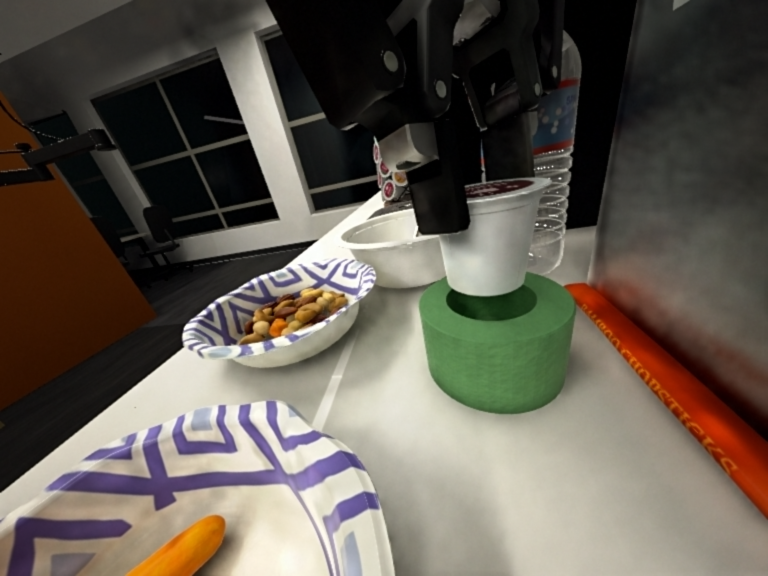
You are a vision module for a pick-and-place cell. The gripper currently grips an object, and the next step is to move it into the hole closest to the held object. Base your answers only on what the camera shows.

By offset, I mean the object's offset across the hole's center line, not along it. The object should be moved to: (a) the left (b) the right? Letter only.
b

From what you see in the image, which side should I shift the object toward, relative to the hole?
The right
